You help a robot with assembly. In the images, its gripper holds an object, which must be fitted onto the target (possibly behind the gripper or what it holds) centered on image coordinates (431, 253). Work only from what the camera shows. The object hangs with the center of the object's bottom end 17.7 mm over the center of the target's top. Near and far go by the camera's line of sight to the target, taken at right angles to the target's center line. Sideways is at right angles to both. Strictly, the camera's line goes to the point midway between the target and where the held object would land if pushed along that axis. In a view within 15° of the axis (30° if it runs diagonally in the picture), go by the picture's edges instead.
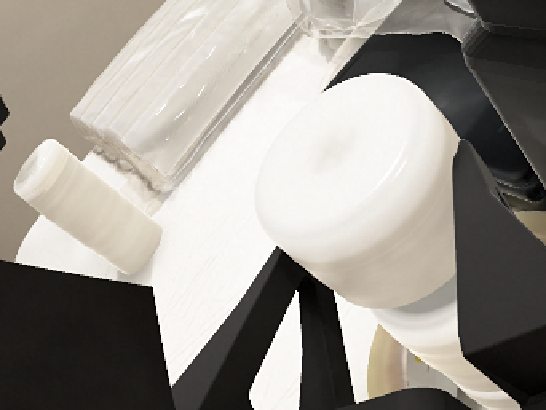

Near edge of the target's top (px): [476, 300]

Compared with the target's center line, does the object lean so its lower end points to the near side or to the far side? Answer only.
Far side

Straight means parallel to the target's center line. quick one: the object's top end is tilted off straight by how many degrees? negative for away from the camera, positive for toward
+3°
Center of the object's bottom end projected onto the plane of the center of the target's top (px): [431, 253]
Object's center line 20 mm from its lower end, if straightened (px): [361, 179]
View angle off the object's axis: 45°
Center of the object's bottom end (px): [401, 221]
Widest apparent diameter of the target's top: 167 px
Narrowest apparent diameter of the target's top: 120 px

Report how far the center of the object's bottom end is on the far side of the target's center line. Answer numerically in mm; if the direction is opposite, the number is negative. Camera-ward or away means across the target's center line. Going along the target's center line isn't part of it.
0
